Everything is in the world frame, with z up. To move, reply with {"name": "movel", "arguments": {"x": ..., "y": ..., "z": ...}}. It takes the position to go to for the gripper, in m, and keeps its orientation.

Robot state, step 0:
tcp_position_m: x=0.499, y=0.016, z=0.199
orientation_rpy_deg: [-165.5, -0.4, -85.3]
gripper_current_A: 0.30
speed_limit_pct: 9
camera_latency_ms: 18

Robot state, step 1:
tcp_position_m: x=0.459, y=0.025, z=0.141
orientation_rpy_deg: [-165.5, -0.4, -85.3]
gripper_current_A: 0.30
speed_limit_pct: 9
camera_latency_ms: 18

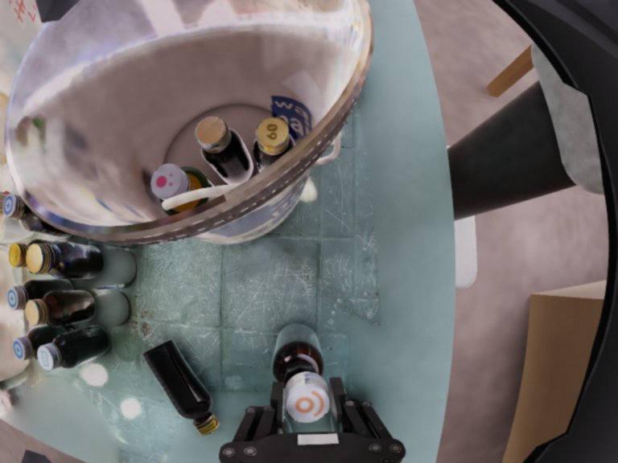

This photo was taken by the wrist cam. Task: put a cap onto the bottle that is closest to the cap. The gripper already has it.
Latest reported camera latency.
18 ms

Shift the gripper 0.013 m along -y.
{"name": "movel", "arguments": {"x": 0.459, "y": 0.012, "z": 0.141}}

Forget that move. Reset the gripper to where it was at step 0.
{"name": "movel", "arguments": {"x": 0.499, "y": 0.016, "z": 0.199}}
